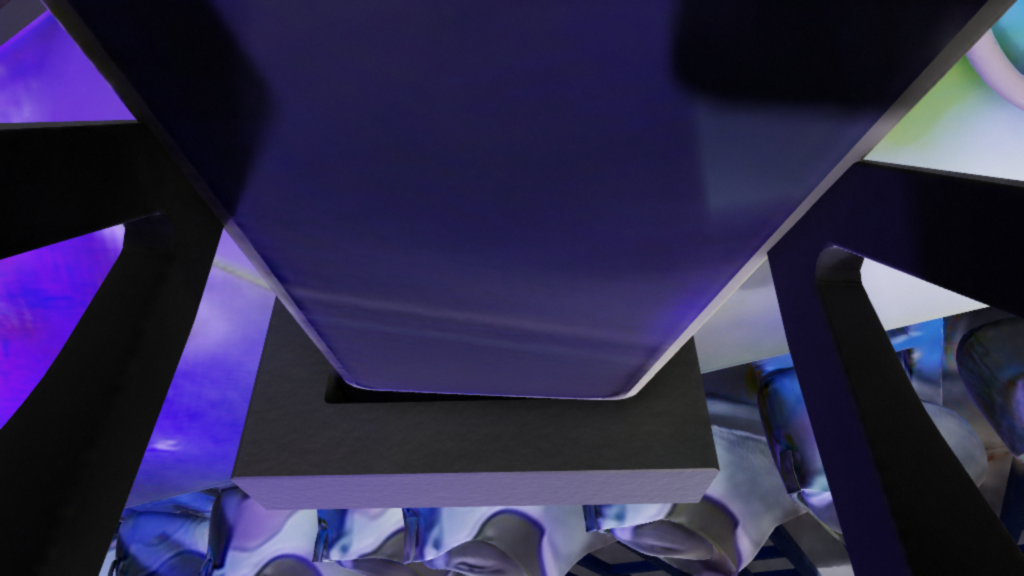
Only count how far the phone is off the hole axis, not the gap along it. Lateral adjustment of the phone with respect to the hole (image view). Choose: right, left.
Left
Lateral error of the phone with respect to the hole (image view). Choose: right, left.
Right
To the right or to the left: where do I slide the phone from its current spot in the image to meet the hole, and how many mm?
To the left, 8 mm
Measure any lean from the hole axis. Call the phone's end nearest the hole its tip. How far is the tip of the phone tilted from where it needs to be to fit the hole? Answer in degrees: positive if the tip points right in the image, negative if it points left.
-2°
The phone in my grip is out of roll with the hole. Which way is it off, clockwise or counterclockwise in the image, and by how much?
Clockwise, by 2°.
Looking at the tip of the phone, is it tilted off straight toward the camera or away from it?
Away
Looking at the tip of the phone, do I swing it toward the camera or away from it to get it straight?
Toward
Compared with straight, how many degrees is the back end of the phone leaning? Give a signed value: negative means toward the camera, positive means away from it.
-13°
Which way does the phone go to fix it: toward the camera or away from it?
Away from the camera, 2 mm.
